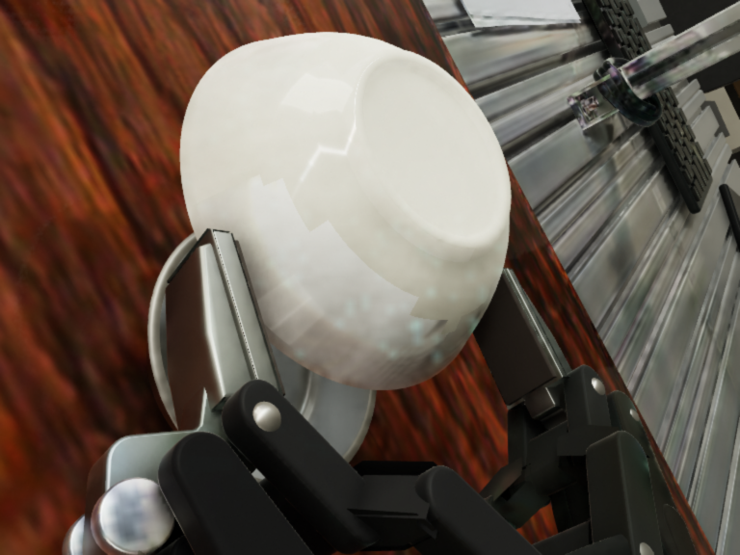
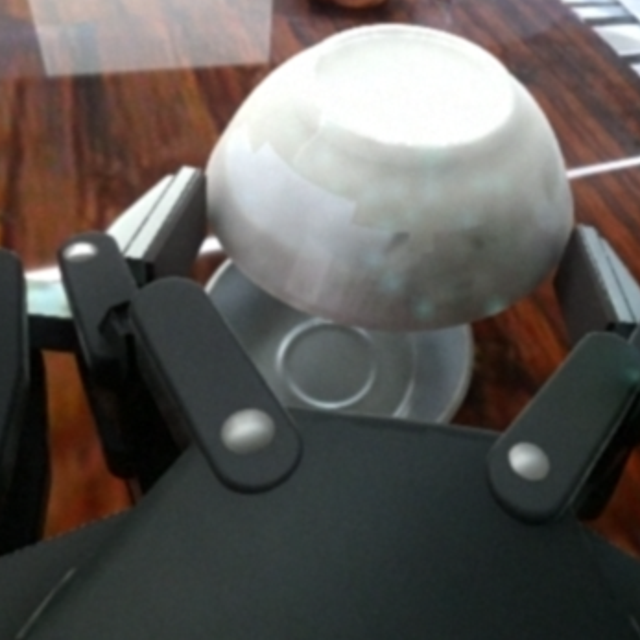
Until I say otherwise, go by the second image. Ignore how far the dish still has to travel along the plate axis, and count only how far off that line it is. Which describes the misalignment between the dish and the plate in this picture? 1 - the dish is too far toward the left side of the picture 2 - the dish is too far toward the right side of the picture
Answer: 2
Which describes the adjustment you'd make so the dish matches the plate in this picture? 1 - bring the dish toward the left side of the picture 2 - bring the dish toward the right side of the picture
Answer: 1
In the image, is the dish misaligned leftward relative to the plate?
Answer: No
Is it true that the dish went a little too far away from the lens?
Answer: Yes
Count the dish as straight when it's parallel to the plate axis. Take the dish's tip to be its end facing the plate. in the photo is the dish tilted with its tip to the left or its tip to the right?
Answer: right
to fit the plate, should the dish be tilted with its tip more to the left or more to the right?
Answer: left
